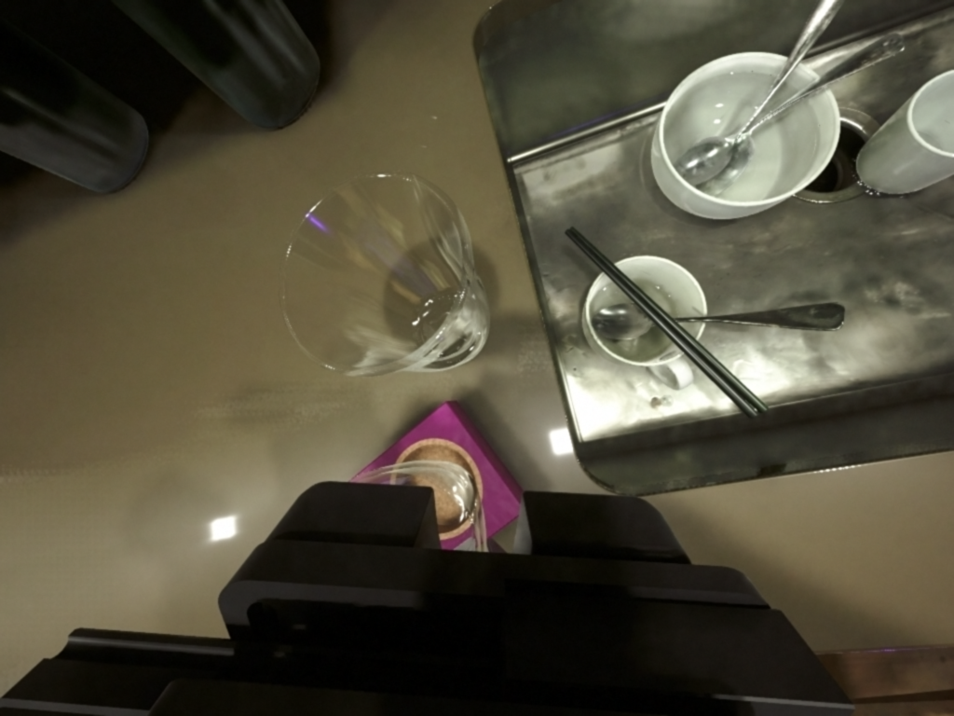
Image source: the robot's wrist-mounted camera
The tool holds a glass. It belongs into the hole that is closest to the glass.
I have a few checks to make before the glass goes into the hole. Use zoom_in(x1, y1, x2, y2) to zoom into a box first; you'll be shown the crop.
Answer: zoom_in(380, 440, 550, 610)
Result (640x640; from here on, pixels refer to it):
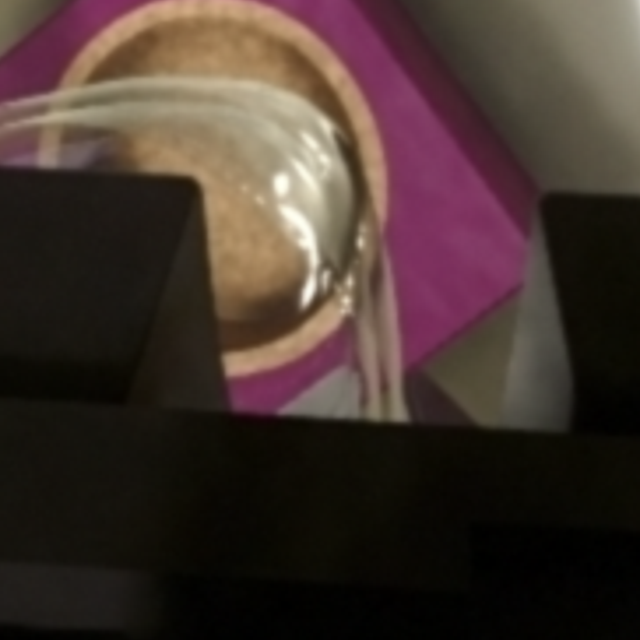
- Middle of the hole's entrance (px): (206, 181)
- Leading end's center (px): (240, 213)
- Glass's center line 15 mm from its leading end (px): (215, 248)
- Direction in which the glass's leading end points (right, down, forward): [0.16, 0.06, 0.98]
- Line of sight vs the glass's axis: 25 deg
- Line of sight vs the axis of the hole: 25 deg
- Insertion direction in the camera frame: [0.22, 0.11, 0.97]
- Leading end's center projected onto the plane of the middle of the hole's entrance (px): (242, 211)
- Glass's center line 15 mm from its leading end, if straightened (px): (209, 242)
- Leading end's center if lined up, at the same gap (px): (204, 183)
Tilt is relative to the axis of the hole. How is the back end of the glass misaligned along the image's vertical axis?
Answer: Tilted down
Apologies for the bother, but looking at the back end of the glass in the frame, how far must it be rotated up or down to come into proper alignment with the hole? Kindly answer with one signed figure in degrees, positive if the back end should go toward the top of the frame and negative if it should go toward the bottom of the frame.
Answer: +3°
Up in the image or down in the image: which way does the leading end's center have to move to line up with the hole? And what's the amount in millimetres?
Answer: Up, 4 mm
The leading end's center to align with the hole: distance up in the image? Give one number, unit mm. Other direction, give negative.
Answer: 4
